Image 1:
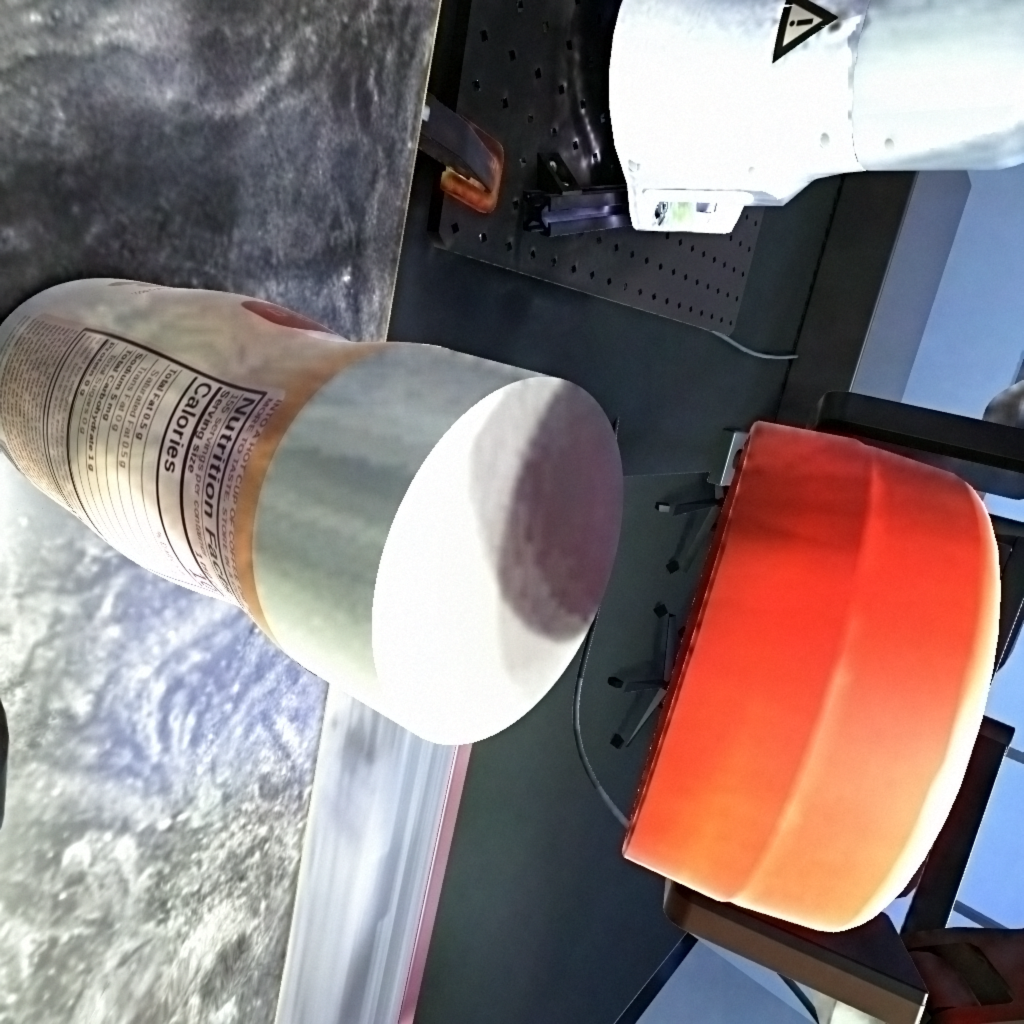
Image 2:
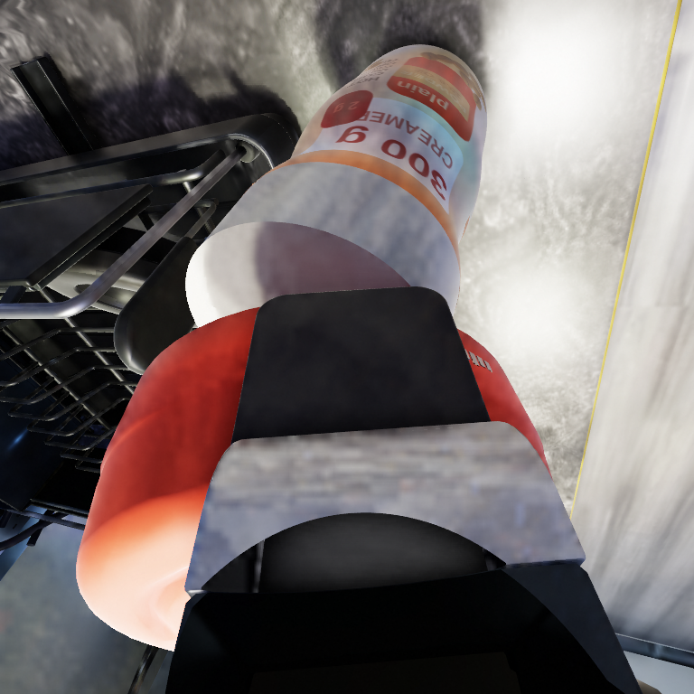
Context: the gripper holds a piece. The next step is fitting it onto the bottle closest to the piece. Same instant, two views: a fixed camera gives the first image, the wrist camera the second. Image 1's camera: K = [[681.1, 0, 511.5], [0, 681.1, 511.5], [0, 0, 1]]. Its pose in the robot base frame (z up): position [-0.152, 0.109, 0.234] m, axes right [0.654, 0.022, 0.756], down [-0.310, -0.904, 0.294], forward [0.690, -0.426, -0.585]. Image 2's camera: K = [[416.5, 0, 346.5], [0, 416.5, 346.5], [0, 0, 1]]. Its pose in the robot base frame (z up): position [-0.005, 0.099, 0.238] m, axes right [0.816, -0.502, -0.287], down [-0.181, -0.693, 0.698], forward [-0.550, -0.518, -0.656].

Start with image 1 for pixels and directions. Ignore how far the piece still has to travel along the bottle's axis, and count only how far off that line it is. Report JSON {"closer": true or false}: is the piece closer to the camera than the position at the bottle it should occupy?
{"closer": false}
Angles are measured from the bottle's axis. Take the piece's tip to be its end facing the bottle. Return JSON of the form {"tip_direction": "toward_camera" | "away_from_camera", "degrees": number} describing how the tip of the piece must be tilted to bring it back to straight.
{"tip_direction": "away_from_camera", "degrees": 20.0}
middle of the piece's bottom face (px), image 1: (685, 632)
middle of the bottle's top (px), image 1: (525, 567)
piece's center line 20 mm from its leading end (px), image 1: (808, 673)
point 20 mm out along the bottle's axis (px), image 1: (623, 610)
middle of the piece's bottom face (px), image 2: (328, 438)
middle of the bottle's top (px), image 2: (307, 339)
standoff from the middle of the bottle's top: 26 mm
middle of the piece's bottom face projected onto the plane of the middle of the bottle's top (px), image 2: (360, 352)
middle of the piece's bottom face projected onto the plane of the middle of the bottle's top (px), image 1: (564, 579)
